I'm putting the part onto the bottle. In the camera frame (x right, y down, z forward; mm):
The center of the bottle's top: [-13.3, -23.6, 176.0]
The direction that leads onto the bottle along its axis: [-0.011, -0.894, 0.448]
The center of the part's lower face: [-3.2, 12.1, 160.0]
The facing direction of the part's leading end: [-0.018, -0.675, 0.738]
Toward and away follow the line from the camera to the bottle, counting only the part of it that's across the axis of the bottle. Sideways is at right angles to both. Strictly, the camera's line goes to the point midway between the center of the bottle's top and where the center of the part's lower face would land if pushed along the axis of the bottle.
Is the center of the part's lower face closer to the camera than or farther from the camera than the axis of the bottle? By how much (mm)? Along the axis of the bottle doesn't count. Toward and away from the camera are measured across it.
farther, 1 mm

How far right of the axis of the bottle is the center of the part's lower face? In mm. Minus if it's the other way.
10

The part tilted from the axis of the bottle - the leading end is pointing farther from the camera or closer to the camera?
farther

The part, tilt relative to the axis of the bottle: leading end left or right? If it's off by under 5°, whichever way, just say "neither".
neither
